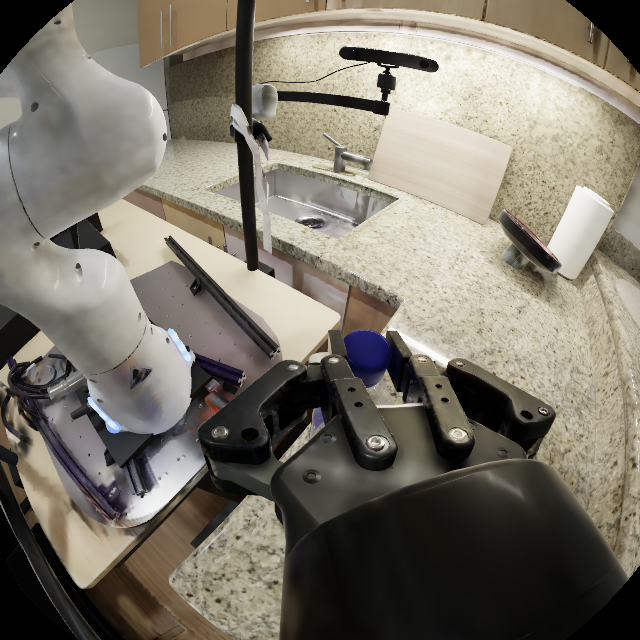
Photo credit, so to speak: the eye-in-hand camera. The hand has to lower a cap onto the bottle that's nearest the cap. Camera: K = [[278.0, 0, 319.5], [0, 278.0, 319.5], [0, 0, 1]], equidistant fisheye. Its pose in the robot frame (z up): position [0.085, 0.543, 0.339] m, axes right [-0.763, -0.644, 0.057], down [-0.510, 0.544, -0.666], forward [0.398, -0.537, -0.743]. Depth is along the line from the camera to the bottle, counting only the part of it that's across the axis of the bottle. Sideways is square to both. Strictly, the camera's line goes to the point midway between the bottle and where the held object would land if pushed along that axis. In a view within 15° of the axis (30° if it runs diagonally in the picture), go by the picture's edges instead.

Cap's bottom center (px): [361, 367]
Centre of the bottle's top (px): [369, 381]
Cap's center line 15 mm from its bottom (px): [365, 354]
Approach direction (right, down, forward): [-0.06, 0.67, 0.74]
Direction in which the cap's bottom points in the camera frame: [-0.03, 0.64, 0.77]
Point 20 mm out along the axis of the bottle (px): [375, 365]
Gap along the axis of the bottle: 0.0167 m
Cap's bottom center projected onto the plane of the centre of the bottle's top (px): [356, 380]
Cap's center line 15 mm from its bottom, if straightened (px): [365, 353]
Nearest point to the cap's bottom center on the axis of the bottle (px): [374, 368]

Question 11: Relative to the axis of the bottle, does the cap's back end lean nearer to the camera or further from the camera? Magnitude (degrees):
Nearer, 2°

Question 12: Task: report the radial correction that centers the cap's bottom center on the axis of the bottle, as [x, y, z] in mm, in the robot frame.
[-6.7, -5.1, 0.0]

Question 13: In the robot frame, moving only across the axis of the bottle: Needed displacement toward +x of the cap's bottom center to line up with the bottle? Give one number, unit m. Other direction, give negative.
-0.0067

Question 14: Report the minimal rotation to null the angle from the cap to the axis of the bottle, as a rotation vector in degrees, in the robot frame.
[2, 0, 0]

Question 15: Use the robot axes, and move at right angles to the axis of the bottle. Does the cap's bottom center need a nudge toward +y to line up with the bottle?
No

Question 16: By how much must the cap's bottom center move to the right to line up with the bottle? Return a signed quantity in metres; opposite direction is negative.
0.0079
